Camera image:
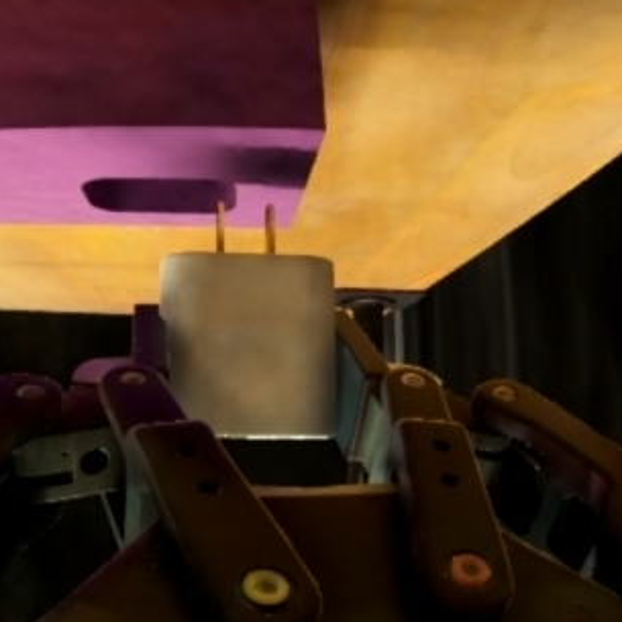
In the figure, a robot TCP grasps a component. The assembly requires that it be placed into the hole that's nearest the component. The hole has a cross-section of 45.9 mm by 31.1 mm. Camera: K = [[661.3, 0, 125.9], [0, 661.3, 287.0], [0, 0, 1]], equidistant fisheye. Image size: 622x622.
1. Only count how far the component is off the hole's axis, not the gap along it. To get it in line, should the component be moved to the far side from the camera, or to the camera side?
To the far side from the camera, 27.9 mm.

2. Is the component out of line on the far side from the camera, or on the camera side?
On the camera side, 27.9 mm.

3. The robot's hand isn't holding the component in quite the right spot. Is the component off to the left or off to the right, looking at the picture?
It's off to the right.

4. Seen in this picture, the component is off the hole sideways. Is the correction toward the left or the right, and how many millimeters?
Toward the left, 23.2 mm

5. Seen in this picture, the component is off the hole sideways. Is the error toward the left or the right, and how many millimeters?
Toward the right, 23.2 mm

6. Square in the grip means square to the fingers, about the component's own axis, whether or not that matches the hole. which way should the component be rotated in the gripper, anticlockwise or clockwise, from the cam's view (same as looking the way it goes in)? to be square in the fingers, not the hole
clockwise

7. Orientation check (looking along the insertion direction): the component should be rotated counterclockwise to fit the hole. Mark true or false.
True
